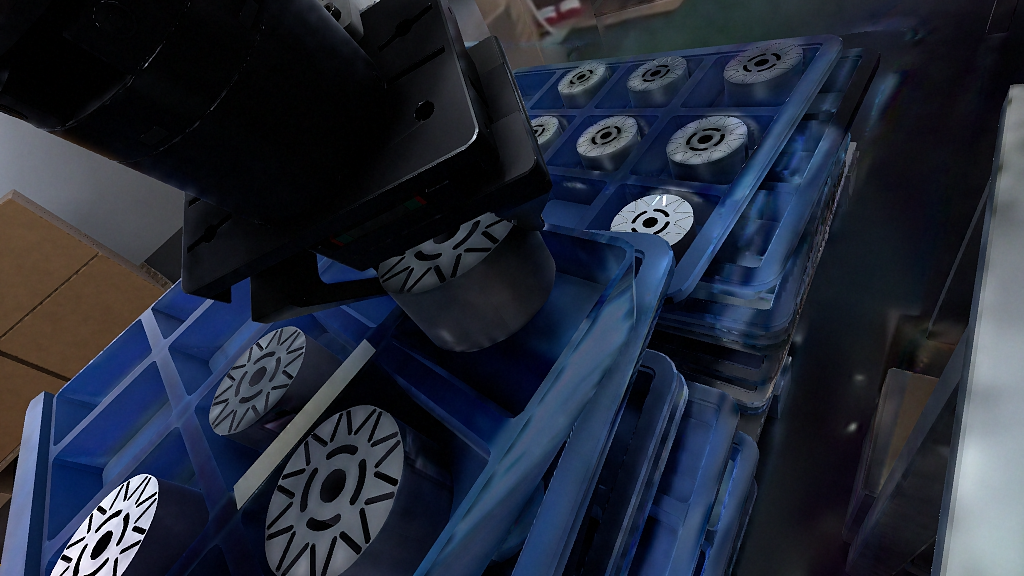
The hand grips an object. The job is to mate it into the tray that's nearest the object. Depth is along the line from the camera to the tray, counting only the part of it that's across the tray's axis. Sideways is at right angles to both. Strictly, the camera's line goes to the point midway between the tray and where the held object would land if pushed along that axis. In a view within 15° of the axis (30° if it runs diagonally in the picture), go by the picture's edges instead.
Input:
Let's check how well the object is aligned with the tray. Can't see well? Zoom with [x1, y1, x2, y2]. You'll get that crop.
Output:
[370, 120, 760, 510]
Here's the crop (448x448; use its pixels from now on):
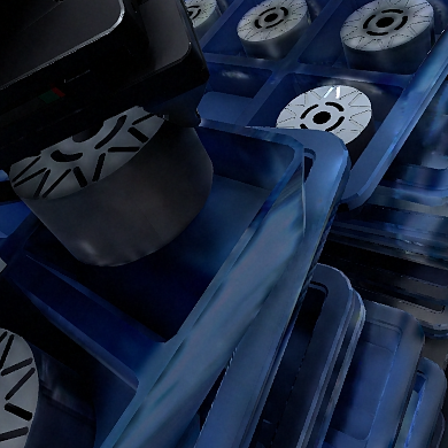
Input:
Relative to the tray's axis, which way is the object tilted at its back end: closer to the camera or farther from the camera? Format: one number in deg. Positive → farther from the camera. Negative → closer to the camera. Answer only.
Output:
+5.5
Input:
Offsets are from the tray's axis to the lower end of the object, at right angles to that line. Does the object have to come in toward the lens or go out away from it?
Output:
out
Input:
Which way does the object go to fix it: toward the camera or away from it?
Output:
Away from the camera, 3.8 mm.
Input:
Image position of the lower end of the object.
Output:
(135, 198)
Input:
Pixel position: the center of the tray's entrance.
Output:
(146, 203)
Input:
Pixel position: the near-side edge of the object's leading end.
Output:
(170, 241)
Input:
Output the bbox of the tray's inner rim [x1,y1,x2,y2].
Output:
[18, 111, 301, 350]
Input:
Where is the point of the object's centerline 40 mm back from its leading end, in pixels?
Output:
(88, 131)
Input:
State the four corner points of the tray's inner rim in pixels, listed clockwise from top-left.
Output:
(134, 111), (301, 147), (165, 350), (18, 250)
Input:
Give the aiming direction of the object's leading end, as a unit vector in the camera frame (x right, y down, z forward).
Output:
[0.44, 0.67, 0.60]
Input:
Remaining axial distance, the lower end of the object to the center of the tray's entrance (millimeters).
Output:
10.2 mm
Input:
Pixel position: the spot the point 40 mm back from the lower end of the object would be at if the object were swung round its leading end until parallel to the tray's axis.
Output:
(88, 137)
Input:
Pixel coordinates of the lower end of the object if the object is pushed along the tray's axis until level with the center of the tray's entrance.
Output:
(146, 211)
